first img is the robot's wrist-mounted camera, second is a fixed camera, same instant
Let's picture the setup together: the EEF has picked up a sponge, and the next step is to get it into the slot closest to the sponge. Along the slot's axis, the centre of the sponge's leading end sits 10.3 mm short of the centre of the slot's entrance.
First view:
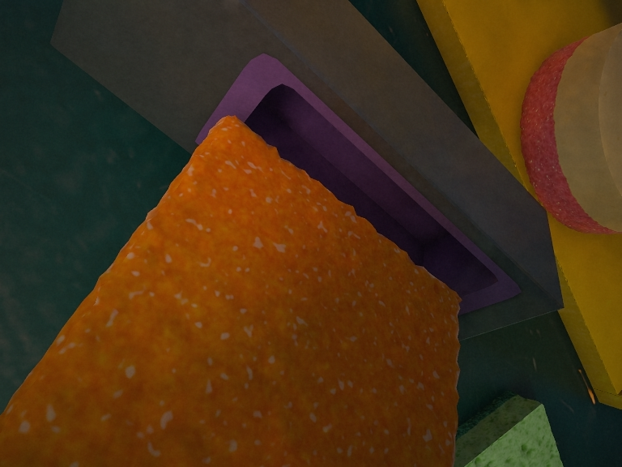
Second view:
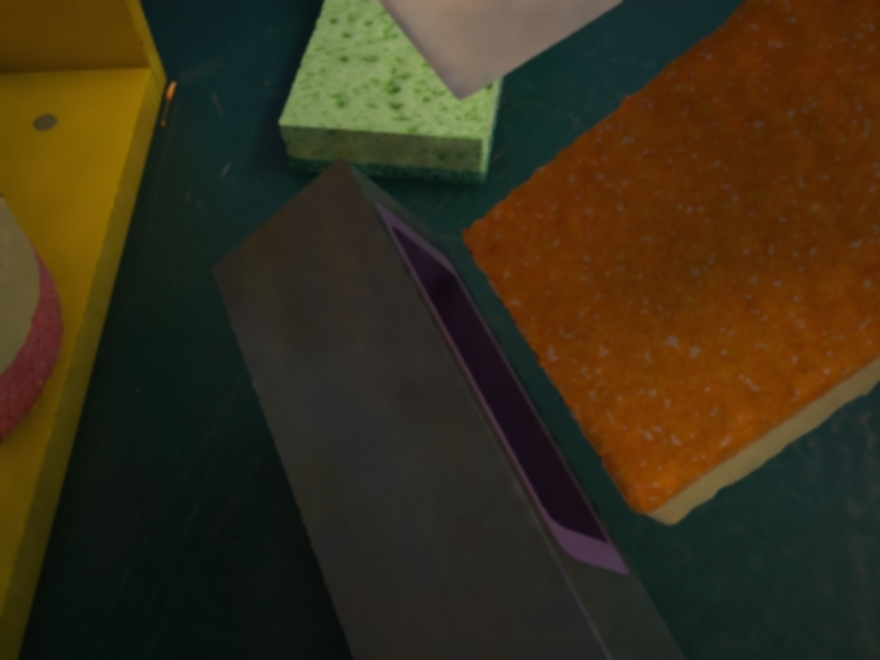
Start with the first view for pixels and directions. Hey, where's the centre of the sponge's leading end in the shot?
(329, 230)
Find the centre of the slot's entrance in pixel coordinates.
(363, 217)
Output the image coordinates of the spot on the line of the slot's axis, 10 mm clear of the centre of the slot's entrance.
(356, 245)
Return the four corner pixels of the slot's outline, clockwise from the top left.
(281, 78), (502, 281), (420, 313), (217, 151)
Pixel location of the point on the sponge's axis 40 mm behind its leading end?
(278, 392)
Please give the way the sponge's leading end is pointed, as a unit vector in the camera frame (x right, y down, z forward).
[0.25, -0.69, 0.67]
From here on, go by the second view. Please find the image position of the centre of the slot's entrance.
(493, 375)
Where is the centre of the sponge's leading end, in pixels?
(554, 375)
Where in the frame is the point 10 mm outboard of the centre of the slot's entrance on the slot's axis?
(533, 345)
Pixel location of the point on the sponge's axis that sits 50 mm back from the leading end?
(774, 212)
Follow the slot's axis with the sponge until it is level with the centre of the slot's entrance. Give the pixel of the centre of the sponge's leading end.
(512, 406)
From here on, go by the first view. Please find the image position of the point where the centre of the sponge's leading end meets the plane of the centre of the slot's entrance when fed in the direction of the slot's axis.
(338, 202)
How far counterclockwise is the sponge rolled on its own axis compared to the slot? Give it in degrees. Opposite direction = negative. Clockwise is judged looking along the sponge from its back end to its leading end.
1.6
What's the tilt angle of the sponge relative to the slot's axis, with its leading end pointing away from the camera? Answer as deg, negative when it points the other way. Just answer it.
-0.7
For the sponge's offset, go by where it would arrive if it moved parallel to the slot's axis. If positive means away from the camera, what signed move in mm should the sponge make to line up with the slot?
+3 mm
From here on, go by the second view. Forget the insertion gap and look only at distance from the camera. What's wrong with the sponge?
Too close to the camera.
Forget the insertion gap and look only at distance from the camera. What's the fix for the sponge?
Move it away from the camera.
